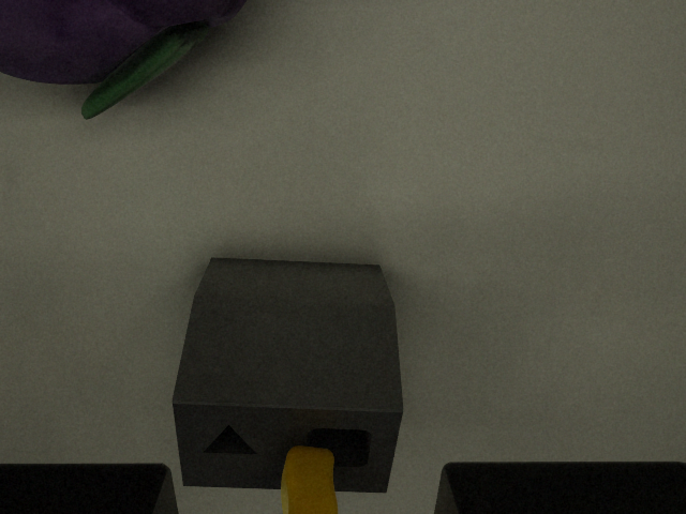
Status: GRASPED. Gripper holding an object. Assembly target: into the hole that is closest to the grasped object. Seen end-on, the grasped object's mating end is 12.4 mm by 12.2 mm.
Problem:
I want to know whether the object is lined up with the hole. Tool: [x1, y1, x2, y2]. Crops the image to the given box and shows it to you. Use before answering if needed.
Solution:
[170, 284, 400, 514]
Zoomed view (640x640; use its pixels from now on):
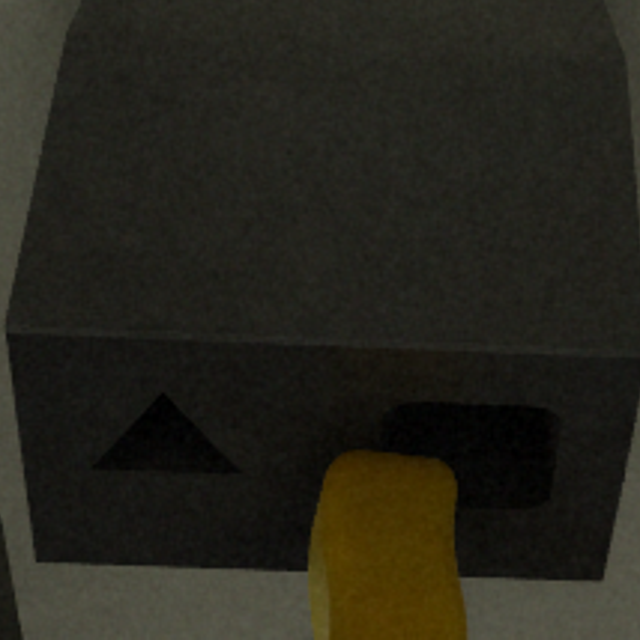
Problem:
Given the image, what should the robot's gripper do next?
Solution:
Turn the object 7° counterclockwise, as seen from its back end. Shift the object 7.2 mm right. Then slide it straight in.
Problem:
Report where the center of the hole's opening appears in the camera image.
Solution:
(468, 457)
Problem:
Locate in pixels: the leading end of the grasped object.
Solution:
(385, 478)
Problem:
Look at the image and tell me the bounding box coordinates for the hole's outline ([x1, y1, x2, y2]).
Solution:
[376, 400, 565, 510]
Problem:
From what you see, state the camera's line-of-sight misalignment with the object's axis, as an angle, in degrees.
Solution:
57
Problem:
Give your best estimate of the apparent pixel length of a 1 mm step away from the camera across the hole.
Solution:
6.6
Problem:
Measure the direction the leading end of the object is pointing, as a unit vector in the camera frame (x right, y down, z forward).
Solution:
[-0.02, -0.67, 0.74]
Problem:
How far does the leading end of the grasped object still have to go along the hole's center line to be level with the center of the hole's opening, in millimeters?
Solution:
1.9 mm
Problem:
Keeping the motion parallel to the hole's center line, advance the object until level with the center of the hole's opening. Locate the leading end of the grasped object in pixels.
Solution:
(386, 459)
